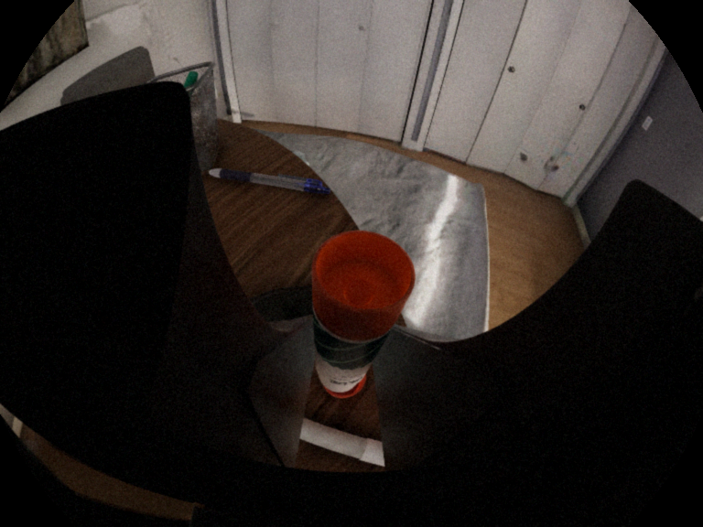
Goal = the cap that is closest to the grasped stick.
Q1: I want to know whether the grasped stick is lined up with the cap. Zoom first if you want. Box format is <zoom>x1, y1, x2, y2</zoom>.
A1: <zoom>260, 270, 400, 410</zoom>
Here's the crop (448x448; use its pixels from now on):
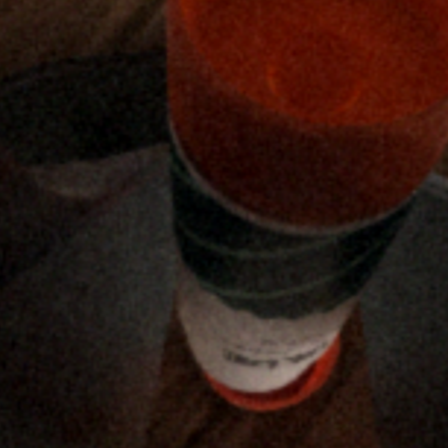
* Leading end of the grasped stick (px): (253, 328)
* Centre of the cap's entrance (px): (267, 336)
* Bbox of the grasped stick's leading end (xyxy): [187, 268, 319, 391]
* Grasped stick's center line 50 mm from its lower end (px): (279, 224)
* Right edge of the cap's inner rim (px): (334, 337)
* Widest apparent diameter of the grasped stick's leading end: 132 px
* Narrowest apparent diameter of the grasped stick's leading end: 123 px
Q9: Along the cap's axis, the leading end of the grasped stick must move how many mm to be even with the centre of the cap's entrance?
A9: Hard to tell from nearly end-on: roughly 0 to 9 mm. A look from the side would settle it.
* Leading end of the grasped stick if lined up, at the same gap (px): (268, 334)
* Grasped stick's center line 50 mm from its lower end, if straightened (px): (268, 278)
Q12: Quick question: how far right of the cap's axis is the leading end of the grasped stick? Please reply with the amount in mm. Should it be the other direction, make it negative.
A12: -3
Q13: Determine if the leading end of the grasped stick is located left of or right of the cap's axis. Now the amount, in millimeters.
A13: Left, 3 mm
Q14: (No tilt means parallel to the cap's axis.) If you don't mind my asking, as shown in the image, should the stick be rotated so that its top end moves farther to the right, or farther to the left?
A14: Its top end should move 2° farther to the left.
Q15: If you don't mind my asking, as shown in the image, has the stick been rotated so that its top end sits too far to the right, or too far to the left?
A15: Its top end sits 2° too far to the right.
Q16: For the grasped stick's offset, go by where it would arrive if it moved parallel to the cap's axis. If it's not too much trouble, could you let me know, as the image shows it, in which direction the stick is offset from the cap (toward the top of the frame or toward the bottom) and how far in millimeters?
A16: Toward the top of the frame, 1 mm
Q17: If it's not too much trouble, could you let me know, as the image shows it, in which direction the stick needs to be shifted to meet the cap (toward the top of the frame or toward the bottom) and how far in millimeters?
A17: Toward the bottom of the frame, 1 mm
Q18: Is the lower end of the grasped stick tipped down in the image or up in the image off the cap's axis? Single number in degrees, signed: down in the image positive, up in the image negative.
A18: 8
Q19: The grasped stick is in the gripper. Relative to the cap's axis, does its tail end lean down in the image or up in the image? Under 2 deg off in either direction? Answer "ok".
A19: Up
